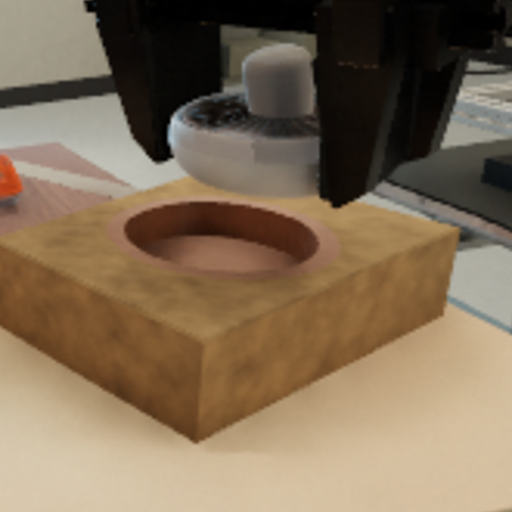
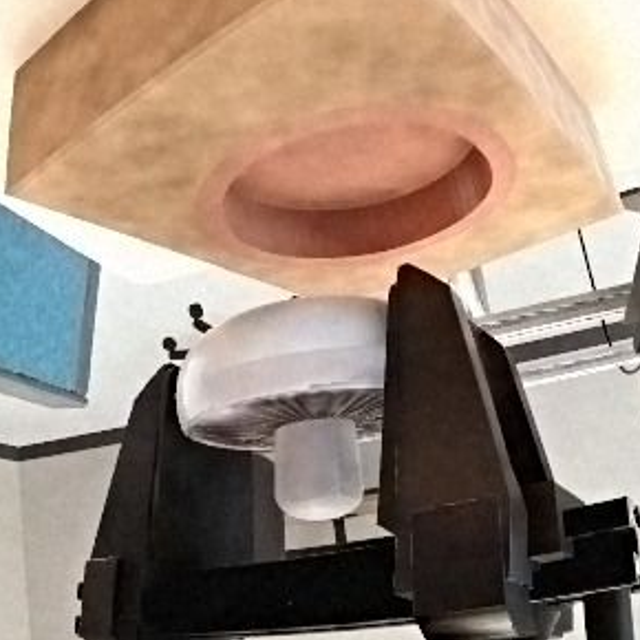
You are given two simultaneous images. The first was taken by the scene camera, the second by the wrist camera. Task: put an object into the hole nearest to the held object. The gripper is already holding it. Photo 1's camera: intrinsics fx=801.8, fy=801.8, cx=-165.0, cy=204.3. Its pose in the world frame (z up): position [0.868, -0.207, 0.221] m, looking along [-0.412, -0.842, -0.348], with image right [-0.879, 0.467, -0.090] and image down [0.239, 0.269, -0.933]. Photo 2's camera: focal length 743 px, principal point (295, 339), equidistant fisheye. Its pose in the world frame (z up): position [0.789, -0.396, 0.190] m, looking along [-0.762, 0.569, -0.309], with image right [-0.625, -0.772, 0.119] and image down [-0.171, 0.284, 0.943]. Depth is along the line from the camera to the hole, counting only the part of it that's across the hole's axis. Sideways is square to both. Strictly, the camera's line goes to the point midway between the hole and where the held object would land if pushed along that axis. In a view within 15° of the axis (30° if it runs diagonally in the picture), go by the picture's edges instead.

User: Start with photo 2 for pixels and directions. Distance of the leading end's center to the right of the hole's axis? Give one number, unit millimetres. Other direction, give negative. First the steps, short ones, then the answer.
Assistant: Leading end at (308, 328), hole at (359, 200)
Gap along the axis ≈ 19.5 mm
Pushed straight in, it lands at (295, 228)
Its miss has a component of 67.1 px to the left
Scale that way ≈ 5.59 px/mm
Offset = 67.1 / 5.59 = 12.0 mm
So: -12.0
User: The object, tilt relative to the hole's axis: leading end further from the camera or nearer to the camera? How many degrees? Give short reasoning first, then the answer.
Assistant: If it were straight, the object would be seen about 71° from end-on
It's seen about 70° from end-on
Its back end leans 71 - 70 = 1° nearer to the camera, so its leading end points further from the camera
So: further, 1 degree
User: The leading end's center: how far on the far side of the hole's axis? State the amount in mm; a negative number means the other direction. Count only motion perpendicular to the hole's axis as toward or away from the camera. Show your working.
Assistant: Photo 2: leading end at (308, 328), hole at (359, 200)
Photo 1: leading end at (270, 178), hole at (217, 233)
Let g be the gap along the axis, d the offset away from photo 2's camera, and s the offset to the right in photo 2
s ≈ -12.0 mm
In photo 2 it looks 20.2 mm out along the axis: 0.88 g + 0.47 d + 0.02 s = 20.2
In photo 1 it looks 10.8 mm across the axis (right is positive): 0.94 d - 0.35 s = 10.8
Solving: g = 19.5 mm, d = 7.0 mm
So: +7.0
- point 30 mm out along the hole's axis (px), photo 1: (226, 126)
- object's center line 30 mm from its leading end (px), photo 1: (281, 57)
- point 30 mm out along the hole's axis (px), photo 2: (387, 365)
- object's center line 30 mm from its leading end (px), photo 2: (329, 499)
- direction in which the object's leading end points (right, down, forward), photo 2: [-0.11, -0.94, 0.33]
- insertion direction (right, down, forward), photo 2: [-0.12, -0.94, 0.31]
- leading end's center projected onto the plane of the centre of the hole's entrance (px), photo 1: (263, 249)
